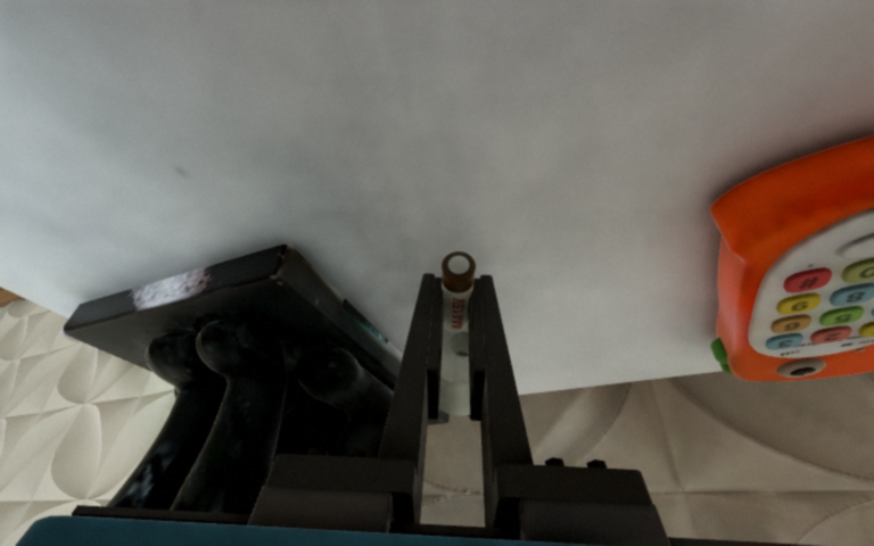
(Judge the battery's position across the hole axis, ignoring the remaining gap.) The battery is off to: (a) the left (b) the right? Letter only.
a

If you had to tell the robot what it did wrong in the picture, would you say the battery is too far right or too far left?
I'd say it's too far left.

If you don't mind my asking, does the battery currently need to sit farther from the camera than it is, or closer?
closer

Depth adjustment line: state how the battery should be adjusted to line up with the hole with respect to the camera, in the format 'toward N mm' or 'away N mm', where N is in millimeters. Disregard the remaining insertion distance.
toward 3.4 mm

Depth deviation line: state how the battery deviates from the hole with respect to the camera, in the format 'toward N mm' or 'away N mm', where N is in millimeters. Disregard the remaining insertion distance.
away 3.4 mm

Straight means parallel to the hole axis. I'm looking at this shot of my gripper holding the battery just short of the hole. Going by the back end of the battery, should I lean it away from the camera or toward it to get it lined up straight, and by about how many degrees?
Away from the camera, 9°

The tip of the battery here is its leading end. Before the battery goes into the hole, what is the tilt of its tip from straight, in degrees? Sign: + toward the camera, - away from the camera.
-9°

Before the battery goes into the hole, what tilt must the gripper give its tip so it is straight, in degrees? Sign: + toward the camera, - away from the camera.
+9°
